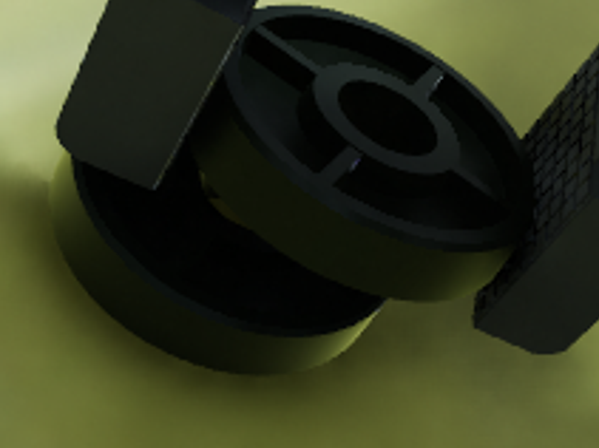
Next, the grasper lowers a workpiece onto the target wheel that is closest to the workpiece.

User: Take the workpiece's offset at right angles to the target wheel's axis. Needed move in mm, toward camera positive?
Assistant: 1.7 mm

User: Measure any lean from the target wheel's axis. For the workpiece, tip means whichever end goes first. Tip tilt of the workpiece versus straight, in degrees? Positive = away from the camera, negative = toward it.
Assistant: -6°

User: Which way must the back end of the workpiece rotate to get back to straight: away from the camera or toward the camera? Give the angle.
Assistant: Toward the camera, 6°

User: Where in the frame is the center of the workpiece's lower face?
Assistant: (352, 175)

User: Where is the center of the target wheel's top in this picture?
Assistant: (252, 189)

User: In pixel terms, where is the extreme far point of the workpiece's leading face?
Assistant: (396, 103)

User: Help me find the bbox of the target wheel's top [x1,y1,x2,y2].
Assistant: [75, 61, 406, 334]

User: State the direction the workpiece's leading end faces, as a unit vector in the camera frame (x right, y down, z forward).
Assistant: [-0.54, 0.69, 0.49]

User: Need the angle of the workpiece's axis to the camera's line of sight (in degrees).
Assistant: 57°

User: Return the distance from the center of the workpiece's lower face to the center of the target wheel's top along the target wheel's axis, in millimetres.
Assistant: 5.3 mm

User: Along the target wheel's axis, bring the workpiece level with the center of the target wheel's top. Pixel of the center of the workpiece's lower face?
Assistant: (322, 217)

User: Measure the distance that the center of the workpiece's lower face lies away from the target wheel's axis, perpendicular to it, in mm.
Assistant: 5.9 mm
